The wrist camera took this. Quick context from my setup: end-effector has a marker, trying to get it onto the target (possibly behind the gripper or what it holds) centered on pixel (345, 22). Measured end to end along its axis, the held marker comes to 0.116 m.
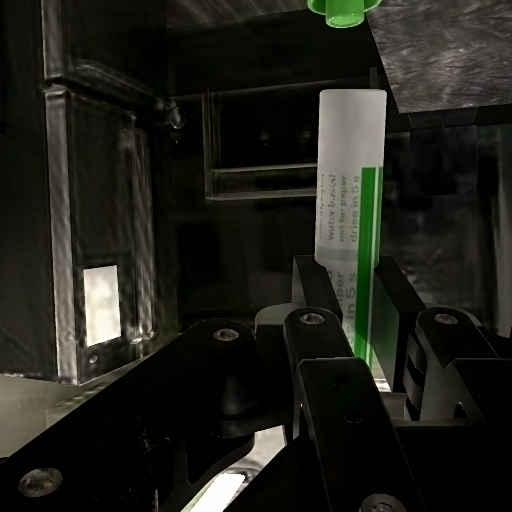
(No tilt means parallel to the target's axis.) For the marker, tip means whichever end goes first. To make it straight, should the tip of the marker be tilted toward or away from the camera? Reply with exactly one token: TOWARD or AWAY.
AWAY

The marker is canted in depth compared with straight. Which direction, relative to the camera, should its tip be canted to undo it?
Away from the camera

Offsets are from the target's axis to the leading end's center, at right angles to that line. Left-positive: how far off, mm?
-2 mm

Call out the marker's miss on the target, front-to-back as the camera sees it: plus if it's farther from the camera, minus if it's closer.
+2 mm

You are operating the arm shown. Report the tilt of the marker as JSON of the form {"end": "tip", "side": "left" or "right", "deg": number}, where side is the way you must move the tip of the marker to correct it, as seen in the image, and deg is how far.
{"end": "tip", "side": "left", "deg": 4}
